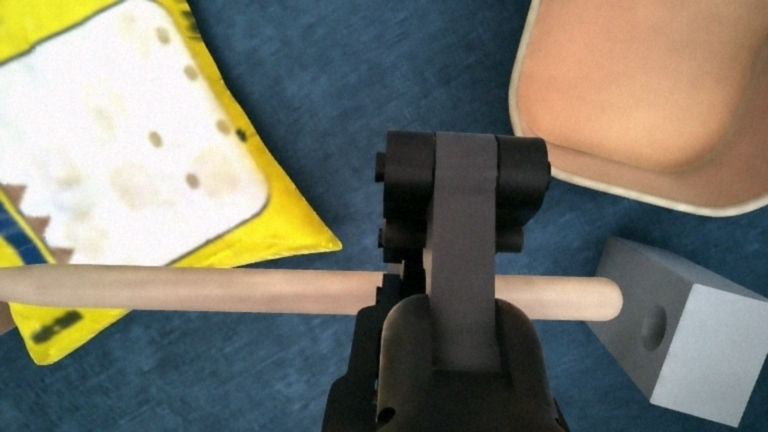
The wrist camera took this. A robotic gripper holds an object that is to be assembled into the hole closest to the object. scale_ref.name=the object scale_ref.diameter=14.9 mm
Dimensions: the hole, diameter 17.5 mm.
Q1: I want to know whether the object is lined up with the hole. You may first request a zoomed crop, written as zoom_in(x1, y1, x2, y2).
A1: zoom_in(458, 122, 768, 432)
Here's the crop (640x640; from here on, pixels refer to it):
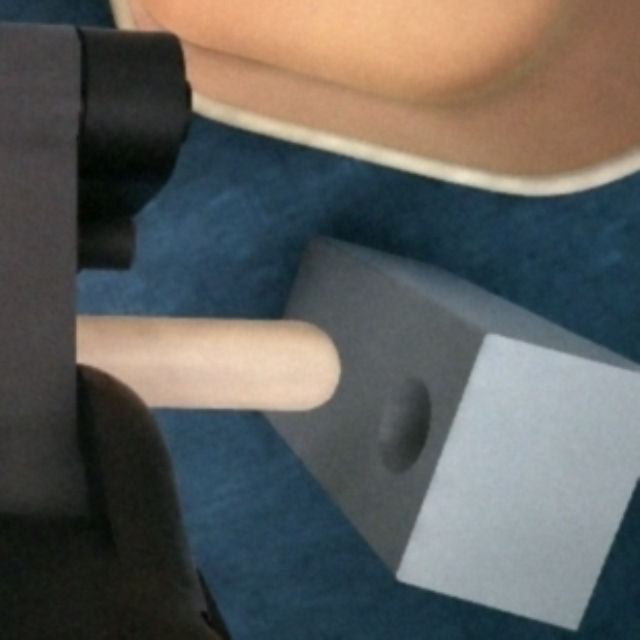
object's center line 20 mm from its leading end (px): (214, 363)
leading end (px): (328, 366)
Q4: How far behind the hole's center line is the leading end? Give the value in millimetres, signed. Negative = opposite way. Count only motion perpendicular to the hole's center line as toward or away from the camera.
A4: -9.6
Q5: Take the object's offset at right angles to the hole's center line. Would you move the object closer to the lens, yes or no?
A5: No
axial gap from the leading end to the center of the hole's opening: 19.0 mm
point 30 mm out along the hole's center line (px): (238, 379)
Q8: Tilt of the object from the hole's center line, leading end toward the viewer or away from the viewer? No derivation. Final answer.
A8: away
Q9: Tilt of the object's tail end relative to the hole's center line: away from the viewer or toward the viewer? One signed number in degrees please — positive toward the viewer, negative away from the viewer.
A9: 6.2
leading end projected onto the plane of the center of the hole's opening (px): (439, 396)
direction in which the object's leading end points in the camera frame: [1.00, 0.04, 0.07]
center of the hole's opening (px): (404, 425)
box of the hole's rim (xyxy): [378, 377, 431, 474]
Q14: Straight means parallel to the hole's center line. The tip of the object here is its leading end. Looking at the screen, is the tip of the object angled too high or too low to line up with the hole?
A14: Too high
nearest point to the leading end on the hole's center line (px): (298, 396)
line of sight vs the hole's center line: 64.4°
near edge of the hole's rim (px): (428, 432)
